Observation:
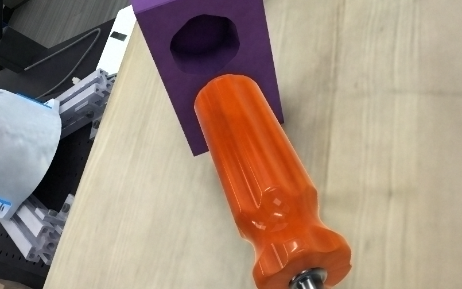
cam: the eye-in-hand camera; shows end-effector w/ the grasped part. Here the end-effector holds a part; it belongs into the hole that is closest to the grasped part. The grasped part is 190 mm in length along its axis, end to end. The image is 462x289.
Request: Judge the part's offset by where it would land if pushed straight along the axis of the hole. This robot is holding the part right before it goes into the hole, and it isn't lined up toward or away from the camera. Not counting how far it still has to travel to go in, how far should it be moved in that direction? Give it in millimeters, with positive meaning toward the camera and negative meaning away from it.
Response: +10.8 mm
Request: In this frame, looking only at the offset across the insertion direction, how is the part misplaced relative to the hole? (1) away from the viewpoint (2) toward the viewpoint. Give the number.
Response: 1
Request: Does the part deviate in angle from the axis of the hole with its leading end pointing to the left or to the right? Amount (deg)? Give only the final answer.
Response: 0 degrees
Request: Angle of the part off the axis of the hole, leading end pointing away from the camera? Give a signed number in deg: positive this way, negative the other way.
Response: 1
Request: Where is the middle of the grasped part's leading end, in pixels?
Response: (225, 97)
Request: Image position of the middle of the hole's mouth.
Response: (205, 46)
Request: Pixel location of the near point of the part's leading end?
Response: (214, 75)
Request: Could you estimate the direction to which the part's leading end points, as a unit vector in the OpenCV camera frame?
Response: [-0.27, -0.62, 0.74]
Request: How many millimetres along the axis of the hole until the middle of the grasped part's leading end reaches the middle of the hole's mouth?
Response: 24.4 mm
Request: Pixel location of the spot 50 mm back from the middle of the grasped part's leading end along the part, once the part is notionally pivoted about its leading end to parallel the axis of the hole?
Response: (265, 186)
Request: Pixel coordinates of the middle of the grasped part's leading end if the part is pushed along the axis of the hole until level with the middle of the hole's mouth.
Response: (210, 65)
